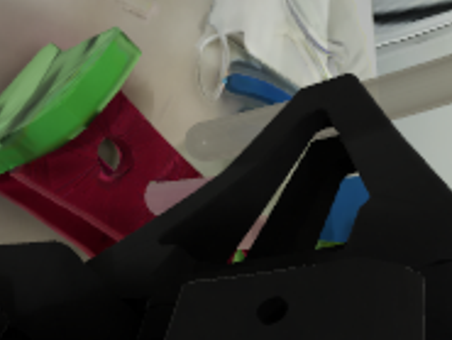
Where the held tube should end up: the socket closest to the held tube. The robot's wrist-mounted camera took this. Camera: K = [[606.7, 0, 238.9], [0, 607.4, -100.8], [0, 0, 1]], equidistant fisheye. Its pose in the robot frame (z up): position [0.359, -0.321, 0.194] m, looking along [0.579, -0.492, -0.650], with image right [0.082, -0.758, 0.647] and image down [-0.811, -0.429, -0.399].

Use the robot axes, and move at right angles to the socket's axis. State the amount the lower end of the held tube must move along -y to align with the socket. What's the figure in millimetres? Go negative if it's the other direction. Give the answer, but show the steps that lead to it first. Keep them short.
Move toward the bottom of the picture ≈ -0.1 mm, along [-0.94, -0.35, 0.00]
Move to the far side ≈ -4.8 mm, along [0.35, -0.94, 0.00]
y: -0.1 × -0.35 + -4.8 × -0.94 = 4.5 mm
Answer: -4.5
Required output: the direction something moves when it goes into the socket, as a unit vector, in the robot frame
[0.00, 0.00, -1.00]
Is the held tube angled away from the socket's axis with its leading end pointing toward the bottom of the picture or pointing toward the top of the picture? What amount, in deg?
Down, 2°
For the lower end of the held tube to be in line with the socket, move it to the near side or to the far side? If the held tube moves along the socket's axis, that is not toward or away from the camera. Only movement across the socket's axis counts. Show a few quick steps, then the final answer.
Leading end at x=188, y=145, socket at x=116, y=155
Gap along the axis ≈ 31.3 mm
Pushed straight in, it lands at x=129, y=153
Its miss has a component of 13.3 px to the far side
Scale that way ≈ 2.79 px/mm
Offset = 13.3 / 2.79 = 4.8 mm
Answer: Near side
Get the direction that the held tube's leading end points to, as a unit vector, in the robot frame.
[-0.14, 0.30, -0.94]
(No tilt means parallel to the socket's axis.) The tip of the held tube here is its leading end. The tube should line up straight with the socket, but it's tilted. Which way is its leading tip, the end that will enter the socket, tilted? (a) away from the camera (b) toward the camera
b
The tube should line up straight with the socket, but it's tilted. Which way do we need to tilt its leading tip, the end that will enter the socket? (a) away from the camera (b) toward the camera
a
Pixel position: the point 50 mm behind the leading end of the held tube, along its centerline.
x=362, y=104
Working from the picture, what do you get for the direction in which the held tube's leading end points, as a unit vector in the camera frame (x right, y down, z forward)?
[-0.85, 0.36, 0.39]
